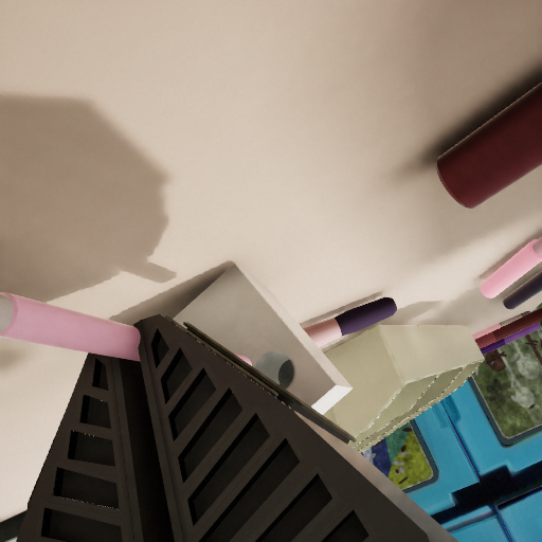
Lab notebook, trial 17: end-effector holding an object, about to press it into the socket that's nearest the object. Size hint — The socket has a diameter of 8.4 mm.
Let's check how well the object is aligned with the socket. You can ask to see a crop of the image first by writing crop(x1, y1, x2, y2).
crop(180, 270, 330, 420)
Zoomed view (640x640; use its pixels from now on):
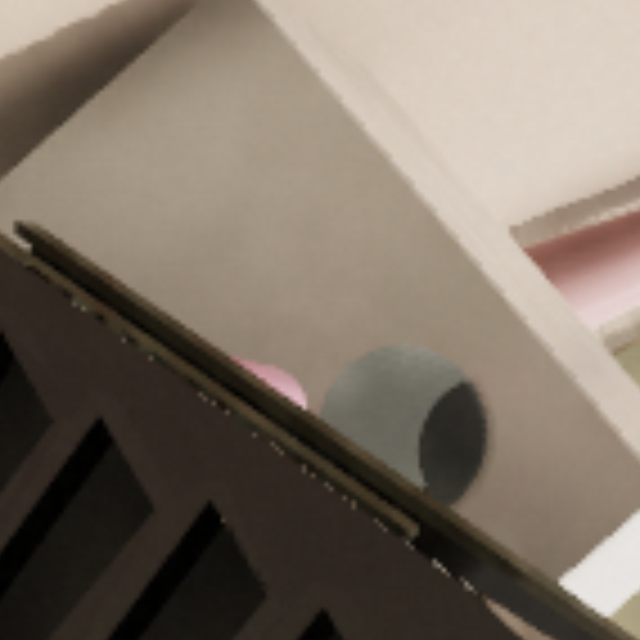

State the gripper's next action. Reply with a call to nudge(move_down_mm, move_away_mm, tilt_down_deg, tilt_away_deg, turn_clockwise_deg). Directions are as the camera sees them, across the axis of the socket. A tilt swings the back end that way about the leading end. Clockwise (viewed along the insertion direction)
nudge(-0.4, -4.8, 1, -6, 0)
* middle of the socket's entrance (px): [401, 433]
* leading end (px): [268, 416]
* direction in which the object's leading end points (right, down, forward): [0.34, 0.24, 0.91]

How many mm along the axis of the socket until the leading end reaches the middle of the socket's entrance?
Can't tell exactly when looking along the axis: roughly 3 to 16 mm. A side view would help.
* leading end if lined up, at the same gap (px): [369, 426]
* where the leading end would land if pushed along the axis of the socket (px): [304, 422]
